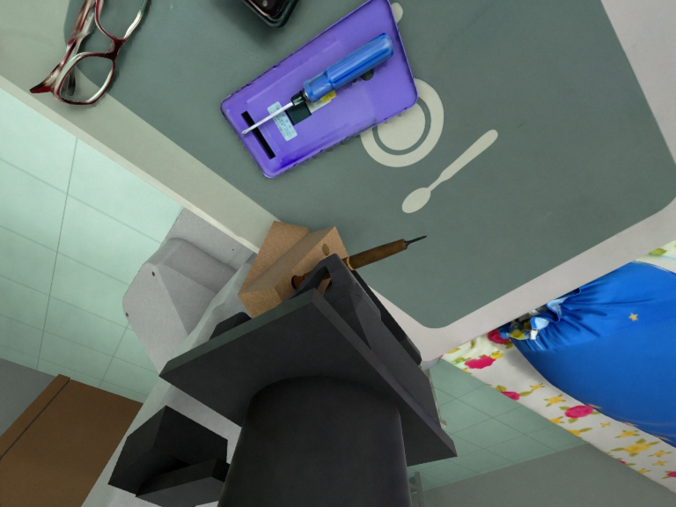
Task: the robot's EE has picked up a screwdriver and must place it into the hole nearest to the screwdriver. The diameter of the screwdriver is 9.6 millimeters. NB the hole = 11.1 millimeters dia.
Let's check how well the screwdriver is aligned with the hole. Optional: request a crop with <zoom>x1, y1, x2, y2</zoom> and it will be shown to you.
<zoom>240, 230, 340, 330</zoom>
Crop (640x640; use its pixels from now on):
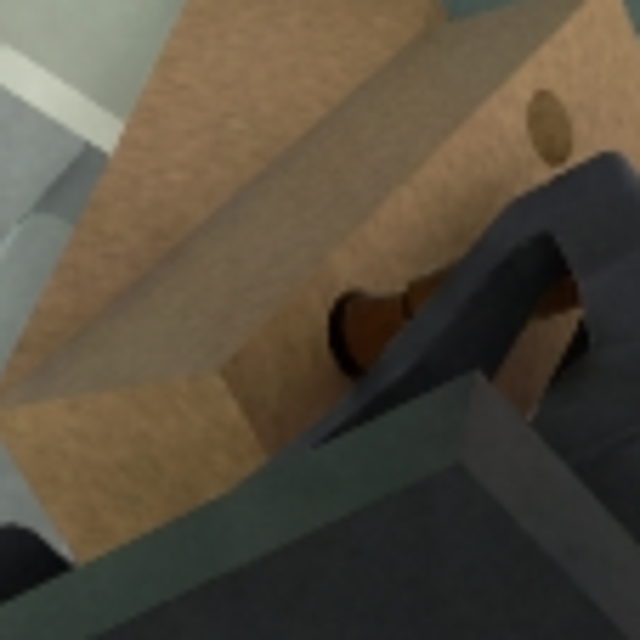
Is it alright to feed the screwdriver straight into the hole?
Not yet. Swing the screwdriver's tail end 7° toward the bottom of the picture, pivoting on its leading end. Move the screwdriver 2 mm away from the viewer. Then slide it straight in.
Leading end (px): (370, 335)
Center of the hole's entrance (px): (360, 335)
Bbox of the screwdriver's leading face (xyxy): [339, 295, 399, 376]
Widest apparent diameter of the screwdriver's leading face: 84 px
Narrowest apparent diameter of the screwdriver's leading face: 55 px
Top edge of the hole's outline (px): (352, 288)
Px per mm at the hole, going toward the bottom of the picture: 8.6
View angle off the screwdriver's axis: 49°
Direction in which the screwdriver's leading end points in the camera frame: [-0.80, 0.31, 0.51]
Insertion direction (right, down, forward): [-0.84, 0.19, 0.51]
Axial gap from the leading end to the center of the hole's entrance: 3 mm
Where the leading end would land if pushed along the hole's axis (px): (351, 339)
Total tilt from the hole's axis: 7°
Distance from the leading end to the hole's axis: 2 mm
